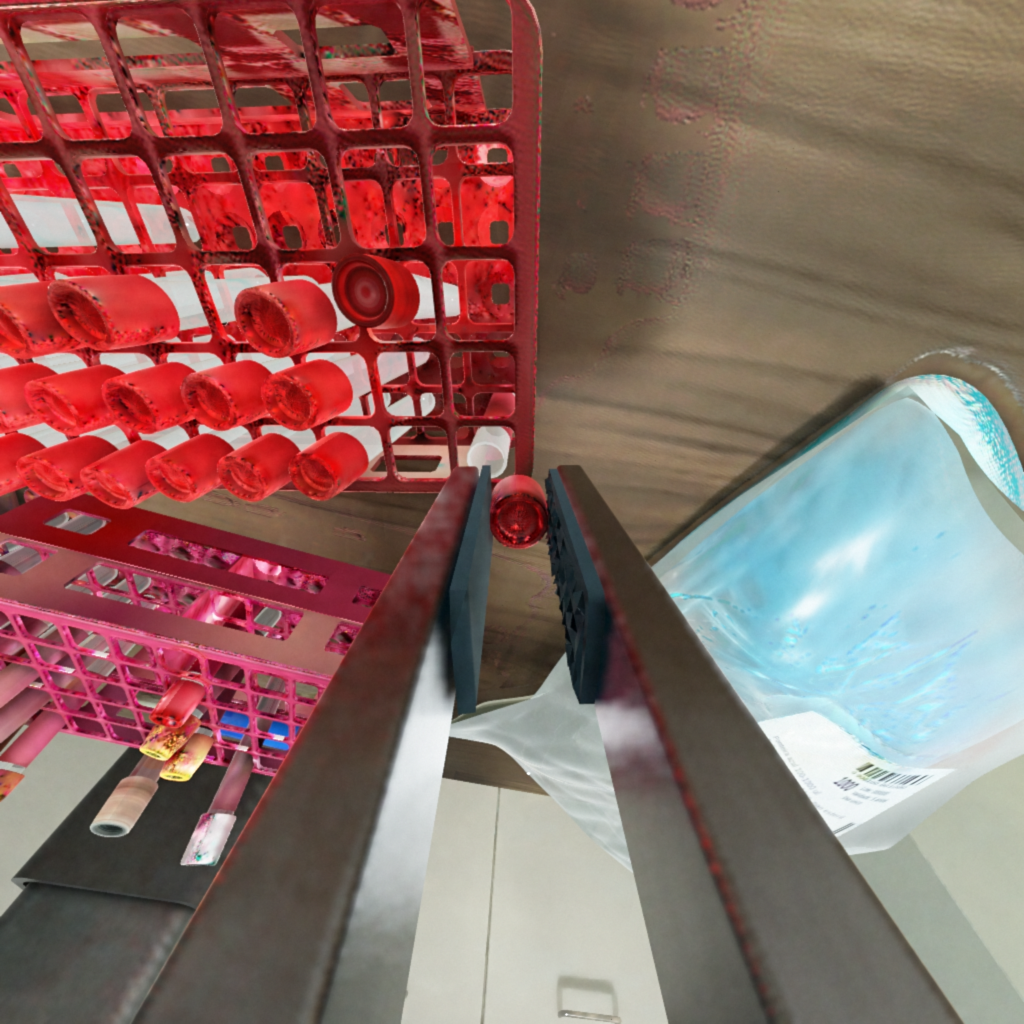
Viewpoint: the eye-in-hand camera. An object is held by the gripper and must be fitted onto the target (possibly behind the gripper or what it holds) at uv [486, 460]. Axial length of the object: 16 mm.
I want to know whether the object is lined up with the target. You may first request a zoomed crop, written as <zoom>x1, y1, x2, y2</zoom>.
<zoom>400, 450, 580, 630</zoom>
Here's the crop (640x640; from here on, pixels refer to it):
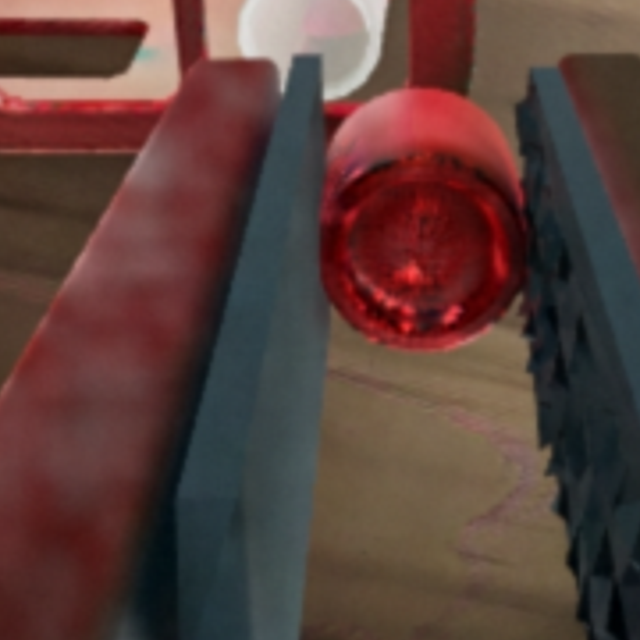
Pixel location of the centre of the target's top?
(308, 37)
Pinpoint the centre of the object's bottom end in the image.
(419, 180)
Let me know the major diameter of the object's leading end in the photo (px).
191 px
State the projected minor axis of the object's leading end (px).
180 px
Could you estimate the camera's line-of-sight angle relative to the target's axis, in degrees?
24 degrees
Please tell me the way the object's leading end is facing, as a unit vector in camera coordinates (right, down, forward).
[0.00, -0.34, 0.94]
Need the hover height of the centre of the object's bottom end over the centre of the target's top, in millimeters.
8.0 mm
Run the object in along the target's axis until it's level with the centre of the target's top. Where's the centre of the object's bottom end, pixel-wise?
(422, 132)
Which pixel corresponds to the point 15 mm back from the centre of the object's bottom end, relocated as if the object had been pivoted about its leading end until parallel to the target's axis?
(410, 289)
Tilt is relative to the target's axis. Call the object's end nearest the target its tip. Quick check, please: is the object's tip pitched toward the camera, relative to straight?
No
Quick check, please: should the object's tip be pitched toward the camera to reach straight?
Yes
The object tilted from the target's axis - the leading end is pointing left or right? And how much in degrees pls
left, 1 degree
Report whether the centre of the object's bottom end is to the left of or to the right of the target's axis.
right
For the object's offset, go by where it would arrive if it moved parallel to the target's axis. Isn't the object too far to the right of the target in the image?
Yes
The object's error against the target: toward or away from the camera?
Away
